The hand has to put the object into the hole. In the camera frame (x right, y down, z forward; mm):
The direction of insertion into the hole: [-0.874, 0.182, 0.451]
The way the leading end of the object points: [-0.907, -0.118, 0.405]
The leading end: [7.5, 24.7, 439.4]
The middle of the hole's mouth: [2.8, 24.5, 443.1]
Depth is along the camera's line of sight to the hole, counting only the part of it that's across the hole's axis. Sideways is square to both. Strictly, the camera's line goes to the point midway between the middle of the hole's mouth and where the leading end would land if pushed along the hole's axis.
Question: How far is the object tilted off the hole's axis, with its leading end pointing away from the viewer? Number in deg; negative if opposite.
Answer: -3

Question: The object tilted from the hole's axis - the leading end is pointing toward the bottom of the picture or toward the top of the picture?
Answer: Up

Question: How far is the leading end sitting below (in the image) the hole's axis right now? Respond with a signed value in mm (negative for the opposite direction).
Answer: 1

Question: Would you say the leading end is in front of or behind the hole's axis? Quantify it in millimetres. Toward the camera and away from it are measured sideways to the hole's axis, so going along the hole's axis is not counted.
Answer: 1 mm in front
